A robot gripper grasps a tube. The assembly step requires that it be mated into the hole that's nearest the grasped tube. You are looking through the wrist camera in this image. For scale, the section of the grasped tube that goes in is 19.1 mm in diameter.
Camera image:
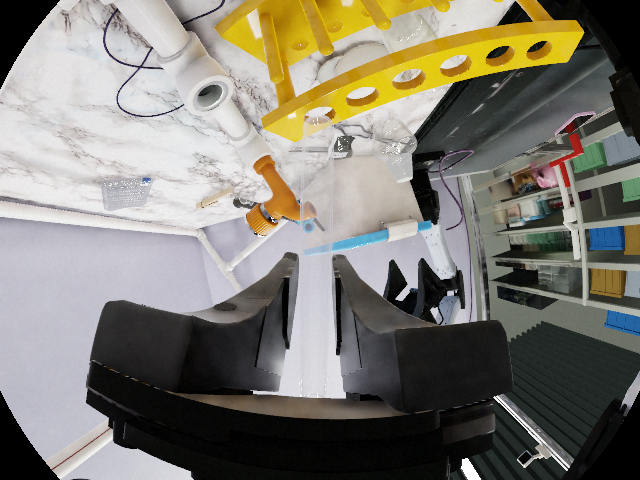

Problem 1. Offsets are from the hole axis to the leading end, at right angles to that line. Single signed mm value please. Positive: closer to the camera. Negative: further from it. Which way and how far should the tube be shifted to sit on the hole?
-9.1
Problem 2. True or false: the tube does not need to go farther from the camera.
False
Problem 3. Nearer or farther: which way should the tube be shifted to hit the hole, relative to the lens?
Farther
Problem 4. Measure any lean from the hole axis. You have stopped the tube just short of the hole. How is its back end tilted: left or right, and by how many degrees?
Left, 14°
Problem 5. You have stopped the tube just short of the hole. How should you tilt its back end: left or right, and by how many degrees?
Right, 14°
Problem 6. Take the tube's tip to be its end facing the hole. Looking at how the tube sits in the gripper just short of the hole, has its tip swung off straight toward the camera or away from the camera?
Its tip has swung 5° toward the camera.
